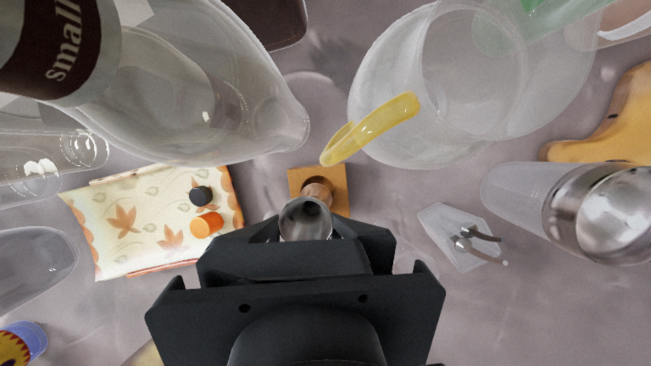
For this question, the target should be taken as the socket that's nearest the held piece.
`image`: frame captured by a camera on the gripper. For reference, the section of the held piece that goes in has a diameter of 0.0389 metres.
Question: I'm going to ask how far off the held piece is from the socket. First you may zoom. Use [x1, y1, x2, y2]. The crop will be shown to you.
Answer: [280, 160, 380, 260]
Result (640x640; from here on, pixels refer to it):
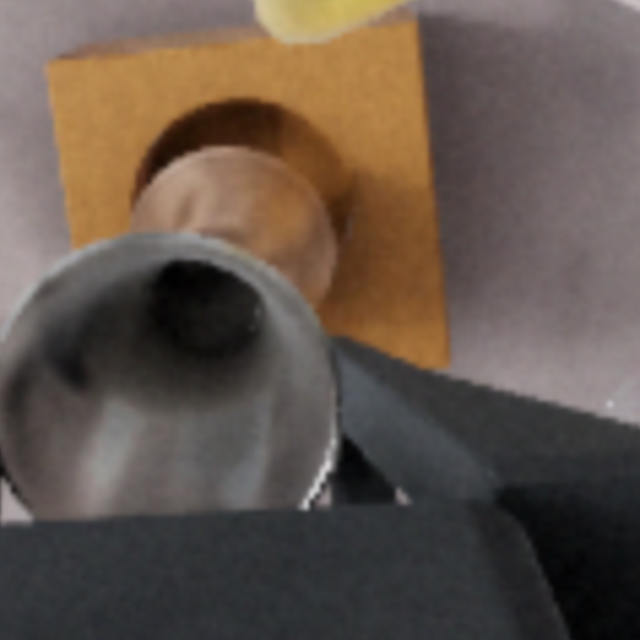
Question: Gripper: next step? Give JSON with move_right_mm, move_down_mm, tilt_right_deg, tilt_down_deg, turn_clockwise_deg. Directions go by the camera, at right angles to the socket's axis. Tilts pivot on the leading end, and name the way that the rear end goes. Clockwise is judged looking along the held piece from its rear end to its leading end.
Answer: {"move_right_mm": 1.3, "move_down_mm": -5.5, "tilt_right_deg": 0, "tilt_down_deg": 2, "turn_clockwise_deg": 0}
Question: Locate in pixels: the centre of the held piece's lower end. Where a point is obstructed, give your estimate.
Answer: (230, 249)
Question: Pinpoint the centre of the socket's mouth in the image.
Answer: (242, 209)
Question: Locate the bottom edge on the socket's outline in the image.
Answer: (243, 316)
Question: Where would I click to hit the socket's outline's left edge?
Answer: (131, 207)
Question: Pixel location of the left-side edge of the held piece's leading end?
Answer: (127, 248)
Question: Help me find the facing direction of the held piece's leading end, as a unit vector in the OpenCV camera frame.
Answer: [0.04, -0.14, 0.99]
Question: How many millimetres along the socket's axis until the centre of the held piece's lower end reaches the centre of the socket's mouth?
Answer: Unclear from nearly end-on: about 0 to 15 mm. A side view would settle it.
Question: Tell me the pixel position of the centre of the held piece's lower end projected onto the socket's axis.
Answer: (237, 221)
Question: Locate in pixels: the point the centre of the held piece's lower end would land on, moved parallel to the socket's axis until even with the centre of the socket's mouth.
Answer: (235, 236)
